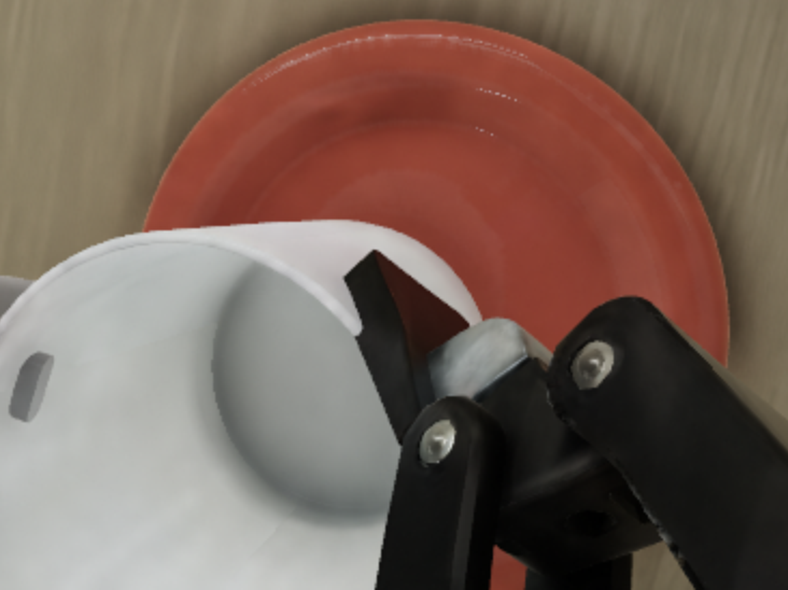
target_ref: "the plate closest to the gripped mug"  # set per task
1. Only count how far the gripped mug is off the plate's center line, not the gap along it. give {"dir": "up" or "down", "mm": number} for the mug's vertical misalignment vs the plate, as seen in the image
{"dir": "down", "mm": 8}

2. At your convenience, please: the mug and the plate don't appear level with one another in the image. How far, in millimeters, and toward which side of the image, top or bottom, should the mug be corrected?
Toward the top, 8 mm

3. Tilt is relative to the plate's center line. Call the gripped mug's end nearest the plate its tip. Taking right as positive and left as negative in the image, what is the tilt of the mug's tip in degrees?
4°

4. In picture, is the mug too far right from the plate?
No

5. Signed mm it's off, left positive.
12 mm

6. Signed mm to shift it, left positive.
-12 mm

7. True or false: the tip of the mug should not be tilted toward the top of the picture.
False

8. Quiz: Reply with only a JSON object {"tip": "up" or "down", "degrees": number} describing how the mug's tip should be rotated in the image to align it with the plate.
{"tip": "up", "degrees": 2}

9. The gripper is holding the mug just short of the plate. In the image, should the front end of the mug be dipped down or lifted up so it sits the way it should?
up
